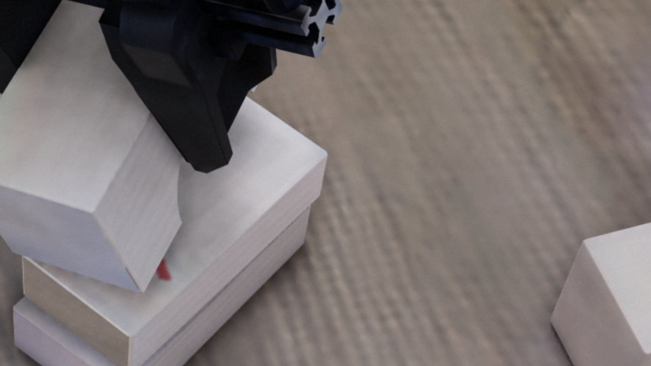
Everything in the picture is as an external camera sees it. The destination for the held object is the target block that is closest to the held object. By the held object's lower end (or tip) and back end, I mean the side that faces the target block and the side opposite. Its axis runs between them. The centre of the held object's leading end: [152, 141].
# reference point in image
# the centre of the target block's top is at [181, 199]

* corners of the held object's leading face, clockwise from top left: [160, 5], [285, 35], [143, 295], [12, 253]
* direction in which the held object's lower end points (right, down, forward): [0.19, 0.54, 0.82]
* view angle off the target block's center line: 37 deg
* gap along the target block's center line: 12.0 mm
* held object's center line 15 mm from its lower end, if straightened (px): [155, 92]
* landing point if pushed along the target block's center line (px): [150, 179]

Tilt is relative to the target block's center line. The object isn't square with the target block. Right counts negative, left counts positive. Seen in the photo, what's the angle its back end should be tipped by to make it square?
-19°

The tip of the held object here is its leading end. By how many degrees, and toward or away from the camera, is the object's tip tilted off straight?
5 degrees, away from the camera.

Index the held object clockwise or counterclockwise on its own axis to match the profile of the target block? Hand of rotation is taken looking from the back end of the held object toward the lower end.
clockwise

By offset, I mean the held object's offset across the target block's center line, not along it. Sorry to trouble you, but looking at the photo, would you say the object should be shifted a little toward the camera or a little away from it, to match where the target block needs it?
toward

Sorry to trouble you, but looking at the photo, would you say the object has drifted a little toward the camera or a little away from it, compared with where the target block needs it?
away
